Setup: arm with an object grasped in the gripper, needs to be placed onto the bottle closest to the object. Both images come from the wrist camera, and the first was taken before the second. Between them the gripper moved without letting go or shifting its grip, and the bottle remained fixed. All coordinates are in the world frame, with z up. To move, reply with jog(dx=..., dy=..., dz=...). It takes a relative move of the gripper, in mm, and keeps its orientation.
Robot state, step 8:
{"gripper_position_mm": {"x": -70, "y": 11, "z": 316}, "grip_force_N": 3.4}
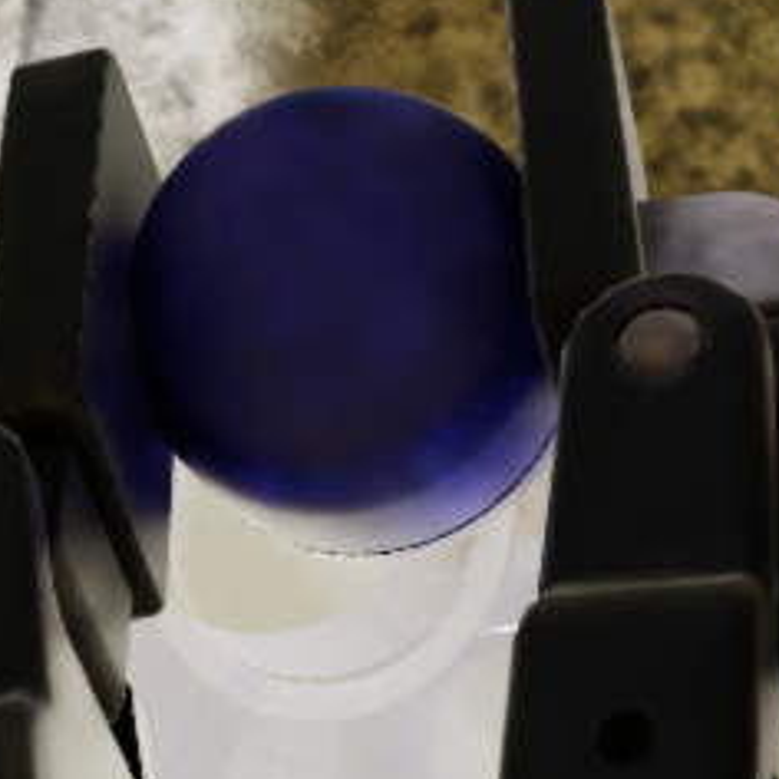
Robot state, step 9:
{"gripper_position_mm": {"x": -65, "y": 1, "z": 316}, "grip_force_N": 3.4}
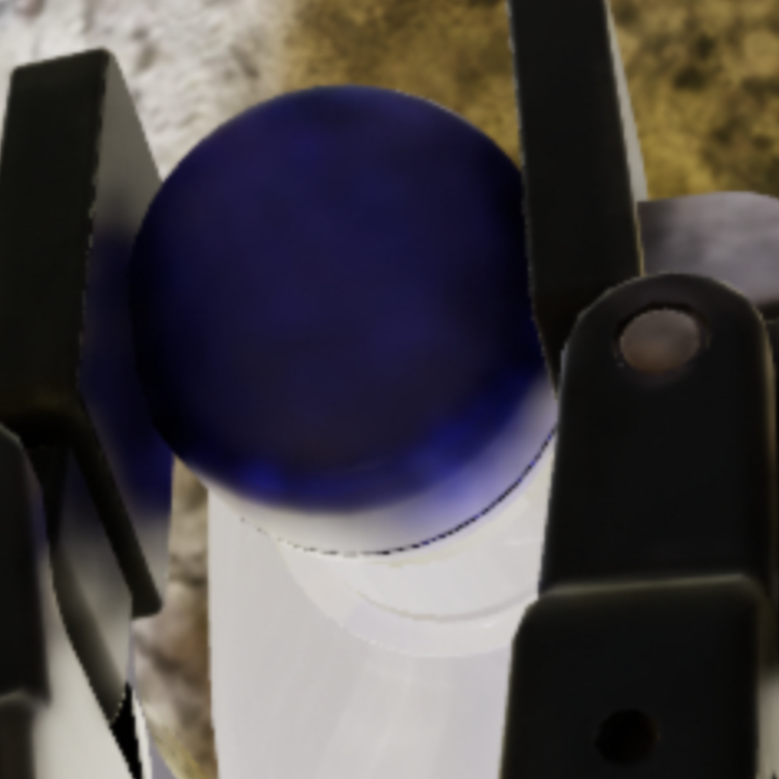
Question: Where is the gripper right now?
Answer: {"x": -65, "y": 1, "z": 316}
